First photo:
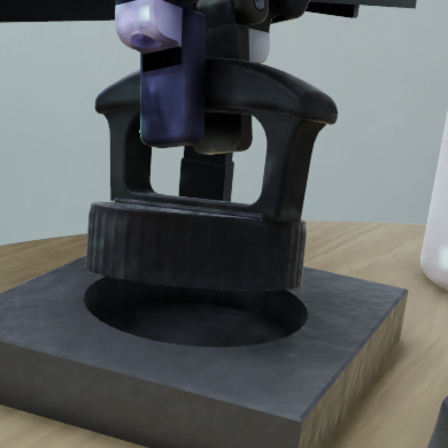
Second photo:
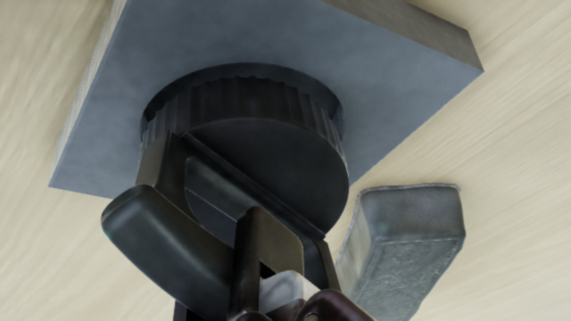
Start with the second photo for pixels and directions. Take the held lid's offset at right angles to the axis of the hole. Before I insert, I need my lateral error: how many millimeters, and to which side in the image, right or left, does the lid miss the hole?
1.5 mm, left
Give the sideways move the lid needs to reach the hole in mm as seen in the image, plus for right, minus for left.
+1.5 mm
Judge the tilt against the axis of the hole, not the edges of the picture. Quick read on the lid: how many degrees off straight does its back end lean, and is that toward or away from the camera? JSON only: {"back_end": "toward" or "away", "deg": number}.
{"back_end": "toward", "deg": 13}
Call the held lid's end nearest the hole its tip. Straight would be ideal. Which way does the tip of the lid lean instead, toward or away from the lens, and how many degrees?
Away from the lens, 13°
